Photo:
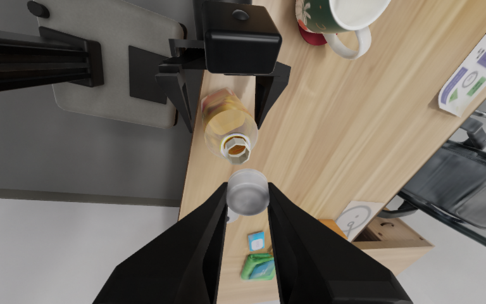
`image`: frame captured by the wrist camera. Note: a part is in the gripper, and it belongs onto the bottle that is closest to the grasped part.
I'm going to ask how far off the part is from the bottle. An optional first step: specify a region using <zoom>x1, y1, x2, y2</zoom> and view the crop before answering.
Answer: <zoom>190, 130, 290, 230</zoom>
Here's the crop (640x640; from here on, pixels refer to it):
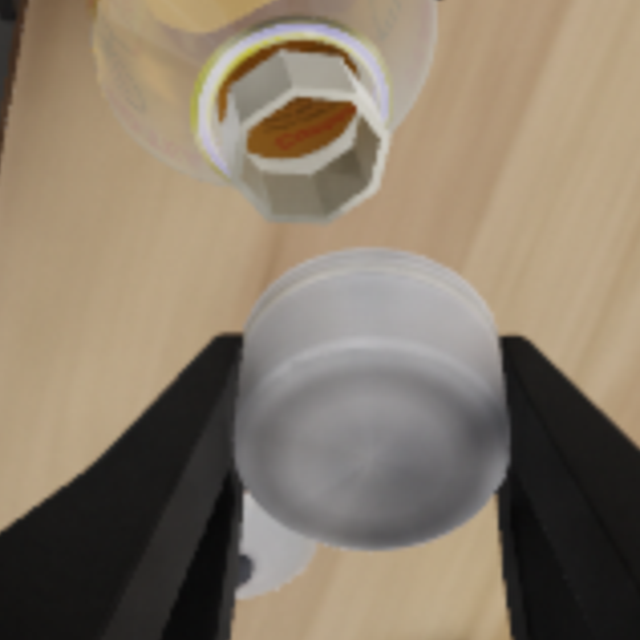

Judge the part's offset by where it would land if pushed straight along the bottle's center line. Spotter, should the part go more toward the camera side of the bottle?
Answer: Yes

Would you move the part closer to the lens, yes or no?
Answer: Yes

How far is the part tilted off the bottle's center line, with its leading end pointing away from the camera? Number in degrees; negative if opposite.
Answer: 6

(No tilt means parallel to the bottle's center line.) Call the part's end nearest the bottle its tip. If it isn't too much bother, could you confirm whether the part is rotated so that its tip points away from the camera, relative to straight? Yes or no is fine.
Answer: Yes

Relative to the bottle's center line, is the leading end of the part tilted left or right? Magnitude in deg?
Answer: 11° right

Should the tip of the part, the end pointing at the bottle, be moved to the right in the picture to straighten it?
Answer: No
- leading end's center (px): (370, 356)
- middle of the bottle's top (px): (311, 159)
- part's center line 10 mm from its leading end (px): (371, 417)
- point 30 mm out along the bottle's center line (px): (355, 284)
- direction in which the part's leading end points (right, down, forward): [0.02, -0.46, 0.89]
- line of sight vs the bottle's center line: 32°
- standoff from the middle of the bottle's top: 0.0373 m
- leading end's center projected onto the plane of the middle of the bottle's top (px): (312, 187)
